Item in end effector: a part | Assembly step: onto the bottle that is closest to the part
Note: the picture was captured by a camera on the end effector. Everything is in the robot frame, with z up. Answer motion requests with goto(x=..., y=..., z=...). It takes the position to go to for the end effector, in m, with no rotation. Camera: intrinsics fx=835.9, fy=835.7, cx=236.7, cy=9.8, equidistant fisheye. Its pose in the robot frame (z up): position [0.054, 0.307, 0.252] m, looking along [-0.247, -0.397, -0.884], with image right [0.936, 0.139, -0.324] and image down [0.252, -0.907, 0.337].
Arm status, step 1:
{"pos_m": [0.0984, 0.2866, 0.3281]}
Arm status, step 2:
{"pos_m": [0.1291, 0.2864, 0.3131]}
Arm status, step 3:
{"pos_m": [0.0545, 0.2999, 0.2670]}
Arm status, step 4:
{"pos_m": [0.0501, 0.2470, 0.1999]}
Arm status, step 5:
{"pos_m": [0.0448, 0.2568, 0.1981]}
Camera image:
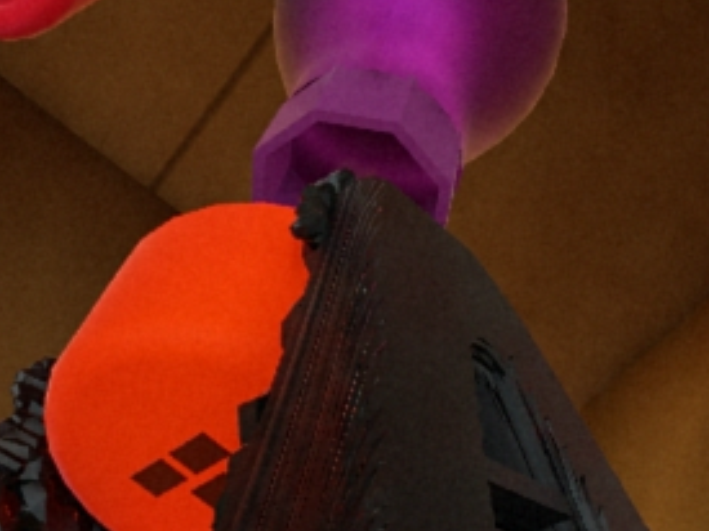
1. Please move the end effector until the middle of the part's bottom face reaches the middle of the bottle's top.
goto(x=0.0451, y=0.2535, z=0.1687)

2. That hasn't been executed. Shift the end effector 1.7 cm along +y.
goto(x=0.0448, y=0.2738, z=0.1981)

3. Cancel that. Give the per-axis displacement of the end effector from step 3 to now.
[-0.0097, -0.0431, -0.0689]

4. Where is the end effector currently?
[0.0448, 0.2568, 0.1981]
